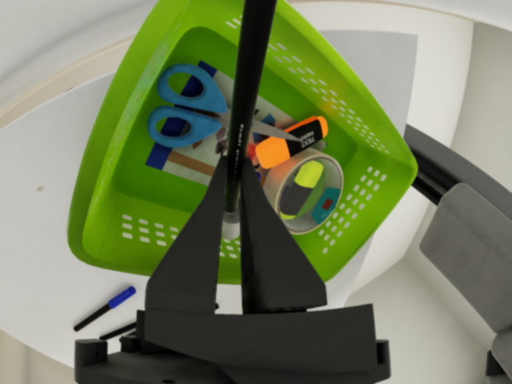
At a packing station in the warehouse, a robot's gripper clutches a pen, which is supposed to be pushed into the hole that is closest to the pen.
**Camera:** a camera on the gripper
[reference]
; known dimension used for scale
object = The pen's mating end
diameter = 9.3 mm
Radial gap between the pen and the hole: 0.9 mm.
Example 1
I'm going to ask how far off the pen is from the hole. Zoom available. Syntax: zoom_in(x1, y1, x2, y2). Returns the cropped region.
zoom_in(180, 150, 280, 250)
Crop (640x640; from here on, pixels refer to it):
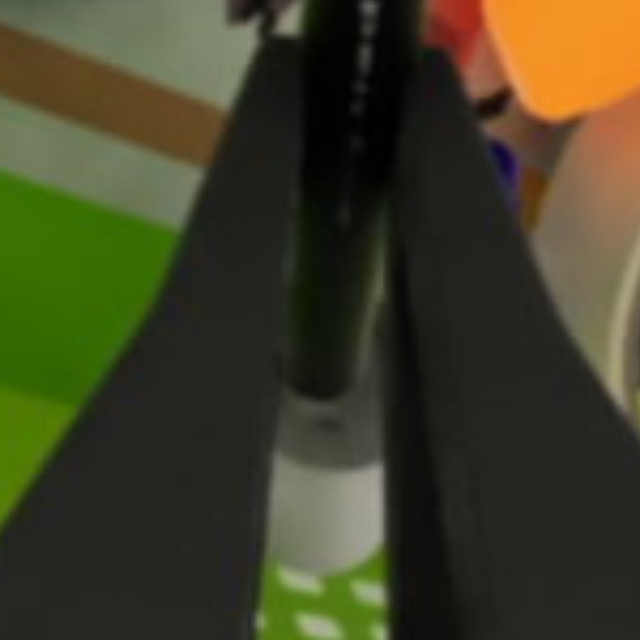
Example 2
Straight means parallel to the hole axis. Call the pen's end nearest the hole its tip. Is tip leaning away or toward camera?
toward
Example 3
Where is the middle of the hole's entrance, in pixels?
(336, 378)
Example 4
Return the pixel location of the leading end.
(319, 364)
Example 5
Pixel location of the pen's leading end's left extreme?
(275, 357)
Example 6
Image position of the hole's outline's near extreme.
(328, 428)
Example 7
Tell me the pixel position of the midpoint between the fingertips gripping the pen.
(349, 82)
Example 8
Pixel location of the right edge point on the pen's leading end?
(363, 371)
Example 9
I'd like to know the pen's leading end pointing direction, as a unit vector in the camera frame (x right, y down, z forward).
[-0.15, 0.51, 0.85]
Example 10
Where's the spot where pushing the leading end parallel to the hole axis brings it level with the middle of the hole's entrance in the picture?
(318, 369)
